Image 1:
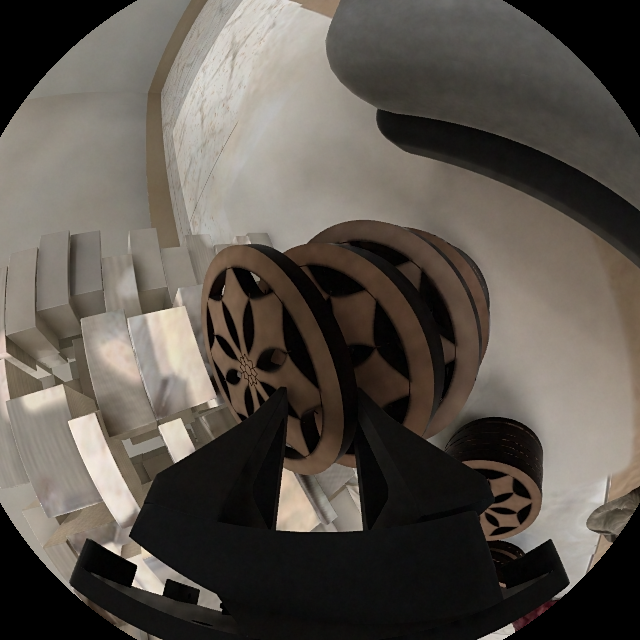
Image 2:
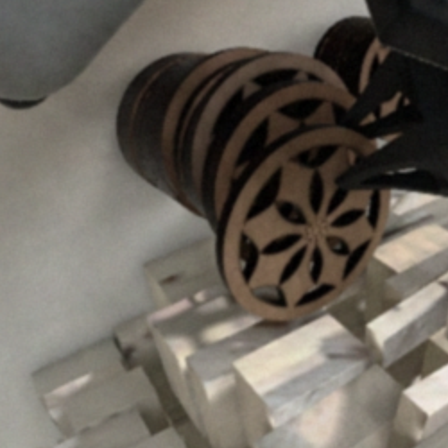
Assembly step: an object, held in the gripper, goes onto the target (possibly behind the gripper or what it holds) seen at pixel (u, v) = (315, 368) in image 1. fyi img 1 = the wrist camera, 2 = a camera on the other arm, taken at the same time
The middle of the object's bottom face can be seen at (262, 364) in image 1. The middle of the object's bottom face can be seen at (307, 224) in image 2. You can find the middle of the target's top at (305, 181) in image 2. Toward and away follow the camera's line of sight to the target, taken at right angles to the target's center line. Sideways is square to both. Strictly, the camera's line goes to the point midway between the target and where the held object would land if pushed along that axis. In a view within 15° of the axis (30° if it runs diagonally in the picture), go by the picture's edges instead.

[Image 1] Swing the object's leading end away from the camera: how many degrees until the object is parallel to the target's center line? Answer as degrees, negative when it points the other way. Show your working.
If it were straight, the object would be seen about 61° from end-on
It's seen about 62° from end-on
Its tail end leans 62 - 61 = 1° away from the camera, so its leading end points towards the camera
=> 1
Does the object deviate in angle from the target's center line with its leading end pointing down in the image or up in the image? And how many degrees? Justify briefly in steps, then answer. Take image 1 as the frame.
Leading end at (262, 364)
10 mm back along its center line: (247, 370)
If it were straight, that would be at (247, 370)
The difference has a component of 0.4 px down in the image
At about 1.79 px/mm, that's 0.4 / 1.79 = 0.2 mm
Its tail end leans asin(0.2 / 10) = 1° that way, so its leading end points up in the image
=> Up, 1°
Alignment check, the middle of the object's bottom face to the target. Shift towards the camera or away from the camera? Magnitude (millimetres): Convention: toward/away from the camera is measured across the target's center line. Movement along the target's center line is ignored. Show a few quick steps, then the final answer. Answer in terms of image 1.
Image 1: leading end at (262, 364), target at (315, 368)
Image 2: leading end at (307, 224), target at (305, 181)
Let g be the gap along the axis, d the offset away from image 1's camera, and s the offset downward in image 1
s ≈ -13.7 mm
In image 1 it looks 27.2 mm out along the axis: 0.77 g + 0.63 d + 0.04 s = 27.2
In image 2 it looks 24.3 mm across the axis (down is positive): 0.78 d - 0.63 s = 24.3
Solving: g = 19.6 mm, d = 20.1 mm
=> Towards, 20.1 mm
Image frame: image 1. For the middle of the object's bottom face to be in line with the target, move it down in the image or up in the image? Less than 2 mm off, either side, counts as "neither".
Down
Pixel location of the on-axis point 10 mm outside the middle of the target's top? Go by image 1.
(302, 374)
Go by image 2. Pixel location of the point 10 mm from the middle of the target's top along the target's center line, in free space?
(314, 186)
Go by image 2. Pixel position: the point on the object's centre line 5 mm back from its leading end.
(311, 227)
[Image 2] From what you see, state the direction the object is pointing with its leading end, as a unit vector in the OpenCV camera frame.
[-0.51, -0.53, 0.68]
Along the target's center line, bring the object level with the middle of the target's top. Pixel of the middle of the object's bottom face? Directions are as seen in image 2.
(290, 213)
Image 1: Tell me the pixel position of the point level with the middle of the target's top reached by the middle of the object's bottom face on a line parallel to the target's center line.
(287, 355)
